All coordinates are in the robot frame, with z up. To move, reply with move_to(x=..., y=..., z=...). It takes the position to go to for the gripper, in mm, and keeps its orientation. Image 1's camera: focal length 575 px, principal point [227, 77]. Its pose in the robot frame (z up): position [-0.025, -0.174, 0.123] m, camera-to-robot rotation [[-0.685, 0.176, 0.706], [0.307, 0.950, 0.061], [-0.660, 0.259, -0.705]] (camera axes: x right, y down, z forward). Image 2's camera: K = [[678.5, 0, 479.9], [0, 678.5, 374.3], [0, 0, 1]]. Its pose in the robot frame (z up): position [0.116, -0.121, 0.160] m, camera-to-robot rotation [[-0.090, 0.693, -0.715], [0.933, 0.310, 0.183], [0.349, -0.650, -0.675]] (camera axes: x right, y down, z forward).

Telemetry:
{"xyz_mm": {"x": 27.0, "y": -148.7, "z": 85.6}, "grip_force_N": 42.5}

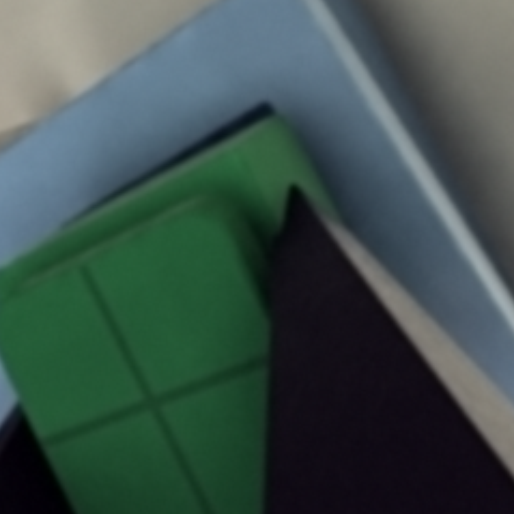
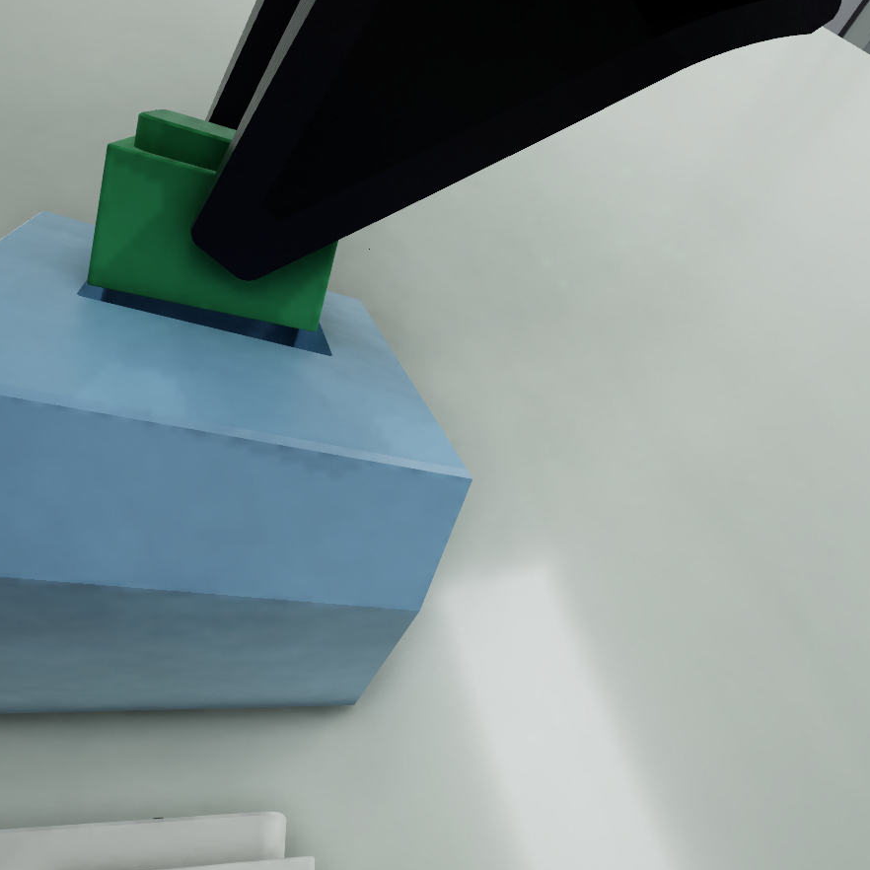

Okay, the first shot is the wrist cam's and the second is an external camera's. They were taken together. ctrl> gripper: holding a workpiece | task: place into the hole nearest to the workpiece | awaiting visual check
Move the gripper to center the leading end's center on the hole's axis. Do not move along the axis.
move_to(x=28.4, y=-147.9, z=86.3)
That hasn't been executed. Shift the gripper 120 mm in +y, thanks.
move_to(x=27.0, y=-28.7, z=85.6)
